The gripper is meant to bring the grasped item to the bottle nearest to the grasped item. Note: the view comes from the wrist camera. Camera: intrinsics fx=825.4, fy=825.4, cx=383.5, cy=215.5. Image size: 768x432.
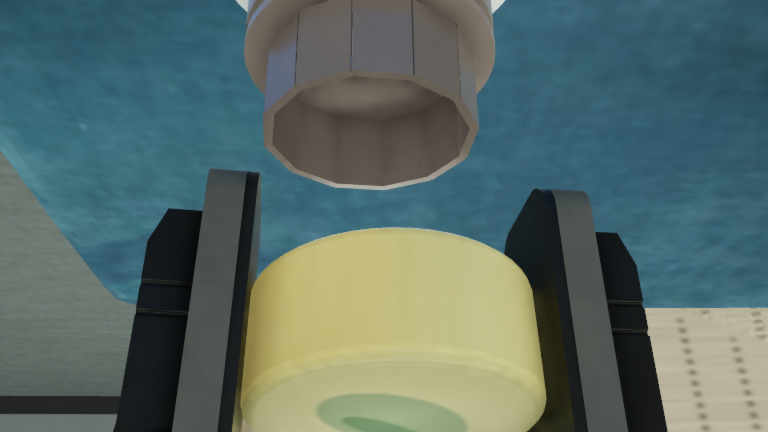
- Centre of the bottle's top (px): (369, 136)
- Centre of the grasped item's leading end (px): (390, 299)
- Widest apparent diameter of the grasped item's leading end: 282 px
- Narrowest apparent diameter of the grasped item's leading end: 135 px
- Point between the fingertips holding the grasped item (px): (392, 241)
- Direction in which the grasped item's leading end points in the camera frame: [-0.02, -0.83, 0.56]
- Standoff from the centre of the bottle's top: 2.78 cm
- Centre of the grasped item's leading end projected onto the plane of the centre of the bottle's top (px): (388, 137)
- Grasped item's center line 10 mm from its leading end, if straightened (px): (391, 367)
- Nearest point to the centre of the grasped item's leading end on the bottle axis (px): (369, 299)

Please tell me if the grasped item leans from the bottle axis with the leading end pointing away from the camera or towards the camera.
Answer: Away

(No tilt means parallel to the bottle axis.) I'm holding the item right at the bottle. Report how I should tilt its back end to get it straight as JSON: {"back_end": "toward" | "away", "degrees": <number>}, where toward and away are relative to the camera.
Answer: {"back_end": "away", "degrees": 6}

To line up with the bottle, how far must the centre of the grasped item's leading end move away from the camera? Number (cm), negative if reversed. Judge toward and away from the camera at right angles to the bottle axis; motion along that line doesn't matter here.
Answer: -0.02
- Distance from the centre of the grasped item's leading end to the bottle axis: 0.31 cm
